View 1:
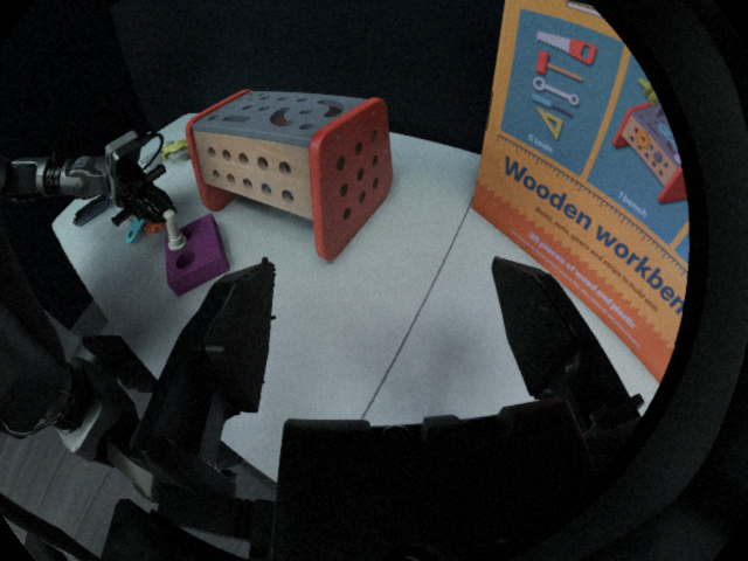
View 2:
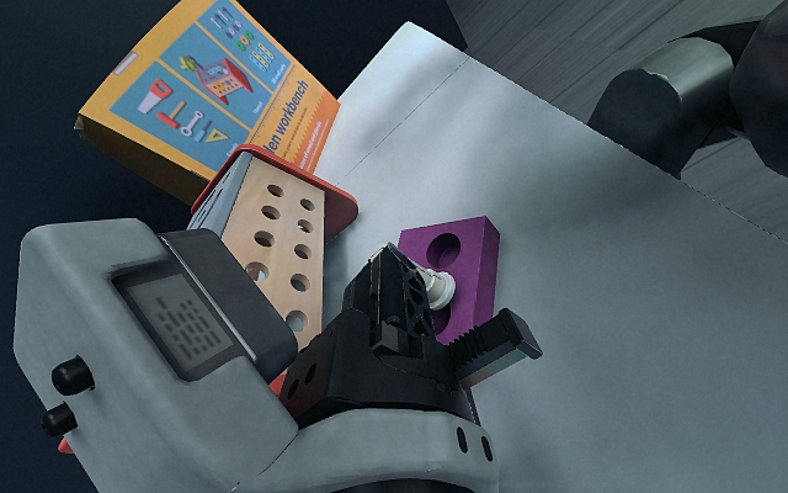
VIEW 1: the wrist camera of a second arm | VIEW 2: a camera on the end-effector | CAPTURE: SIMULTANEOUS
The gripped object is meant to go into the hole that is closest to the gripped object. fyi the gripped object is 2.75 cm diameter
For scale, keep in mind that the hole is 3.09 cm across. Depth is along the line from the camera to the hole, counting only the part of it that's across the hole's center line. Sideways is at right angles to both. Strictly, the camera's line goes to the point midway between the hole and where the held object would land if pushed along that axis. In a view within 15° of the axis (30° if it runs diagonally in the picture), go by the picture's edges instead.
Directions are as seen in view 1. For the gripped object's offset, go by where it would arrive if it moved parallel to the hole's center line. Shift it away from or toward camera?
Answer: Away

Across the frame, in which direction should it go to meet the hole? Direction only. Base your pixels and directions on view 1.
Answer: right

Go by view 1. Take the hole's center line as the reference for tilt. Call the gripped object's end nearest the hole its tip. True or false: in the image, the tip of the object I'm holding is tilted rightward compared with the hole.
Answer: False
